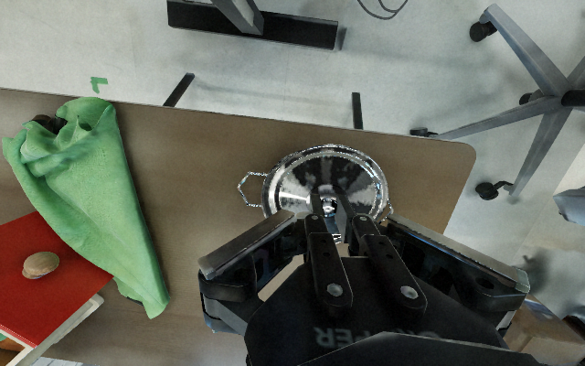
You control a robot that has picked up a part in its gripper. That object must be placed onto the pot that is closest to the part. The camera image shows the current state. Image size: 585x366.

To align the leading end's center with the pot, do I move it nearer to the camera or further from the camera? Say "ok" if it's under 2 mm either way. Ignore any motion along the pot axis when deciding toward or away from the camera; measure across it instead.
Further
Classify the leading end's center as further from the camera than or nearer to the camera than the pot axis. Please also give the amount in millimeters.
Nearer, 6.6 mm
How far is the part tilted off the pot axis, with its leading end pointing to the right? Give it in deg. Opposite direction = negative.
1
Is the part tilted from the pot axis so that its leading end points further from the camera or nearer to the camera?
Nearer
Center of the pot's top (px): (314, 202)
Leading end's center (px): (326, 199)
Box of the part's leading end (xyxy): [268, 143, 387, 241]
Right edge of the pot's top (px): (371, 196)
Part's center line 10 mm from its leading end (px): (327, 206)
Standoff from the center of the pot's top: 10.0 mm
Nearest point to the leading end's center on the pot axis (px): (315, 207)
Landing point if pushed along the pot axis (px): (325, 194)
